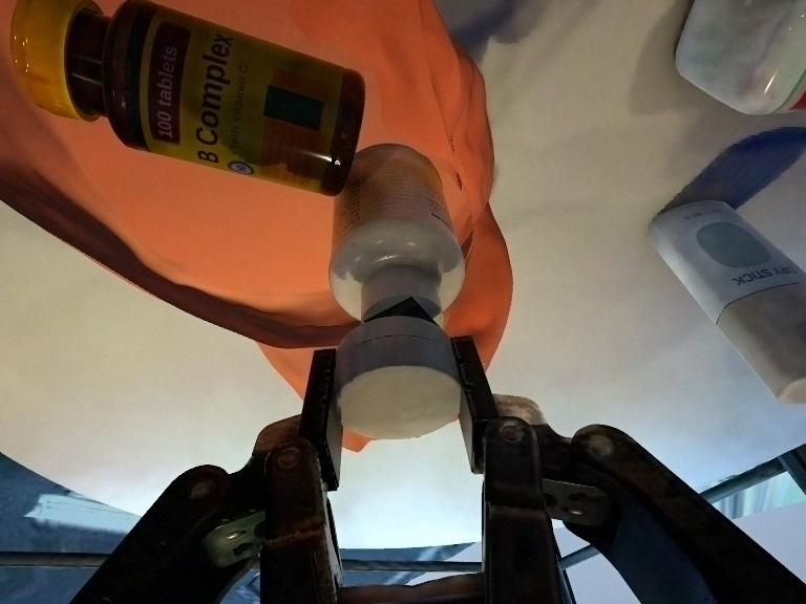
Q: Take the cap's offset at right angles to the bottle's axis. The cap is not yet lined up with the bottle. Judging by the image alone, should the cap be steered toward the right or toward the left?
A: Toward the right

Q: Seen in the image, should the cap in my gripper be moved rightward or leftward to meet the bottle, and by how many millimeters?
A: Rightward, 4 mm

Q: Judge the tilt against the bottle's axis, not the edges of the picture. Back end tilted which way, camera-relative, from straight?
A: Toward the camera.

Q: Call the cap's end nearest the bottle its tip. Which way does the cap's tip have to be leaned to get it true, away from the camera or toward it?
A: Toward

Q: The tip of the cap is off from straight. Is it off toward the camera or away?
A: away

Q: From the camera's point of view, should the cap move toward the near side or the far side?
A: Toward the far side.

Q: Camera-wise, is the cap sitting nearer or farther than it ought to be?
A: nearer
